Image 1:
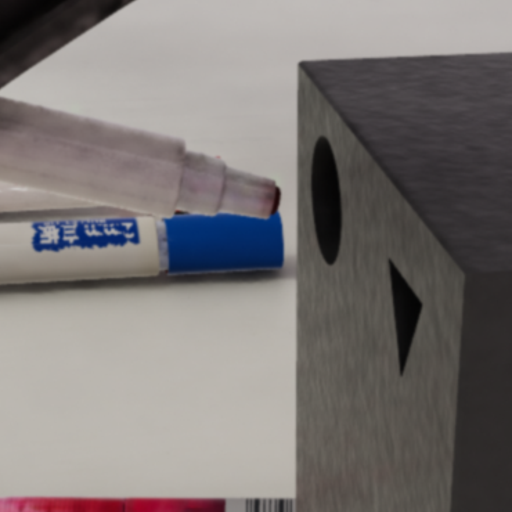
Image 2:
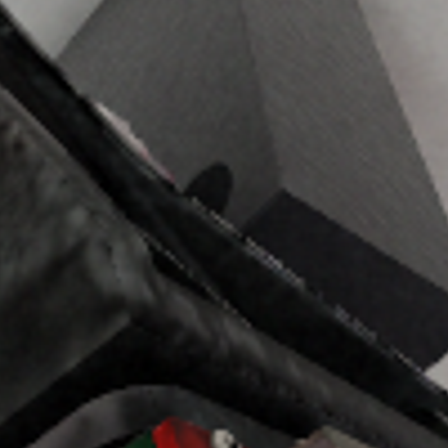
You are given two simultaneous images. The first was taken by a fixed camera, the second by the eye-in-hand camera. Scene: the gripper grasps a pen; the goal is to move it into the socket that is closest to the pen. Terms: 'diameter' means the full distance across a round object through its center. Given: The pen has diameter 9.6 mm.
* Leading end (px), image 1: (279, 201)
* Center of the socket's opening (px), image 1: (325, 201)
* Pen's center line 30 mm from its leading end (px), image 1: (32, 146)
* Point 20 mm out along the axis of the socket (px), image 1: (164, 210)
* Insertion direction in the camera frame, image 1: [0.96, -0.12, 0.25]
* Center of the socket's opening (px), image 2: (197, 210)
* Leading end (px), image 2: (167, 189)
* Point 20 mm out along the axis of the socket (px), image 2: (83, 142)
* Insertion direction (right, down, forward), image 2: [0.81, 0.49, 0.33]
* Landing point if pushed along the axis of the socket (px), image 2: (199, 208)
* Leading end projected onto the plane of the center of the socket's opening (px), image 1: (324, 198)

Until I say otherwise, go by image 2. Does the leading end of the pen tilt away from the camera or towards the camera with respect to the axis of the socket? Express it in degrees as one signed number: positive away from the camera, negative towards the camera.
16

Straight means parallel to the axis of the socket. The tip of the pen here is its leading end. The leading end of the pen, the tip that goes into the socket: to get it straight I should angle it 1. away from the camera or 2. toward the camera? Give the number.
2

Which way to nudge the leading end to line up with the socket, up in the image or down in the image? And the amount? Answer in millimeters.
Down, 0.4 mm
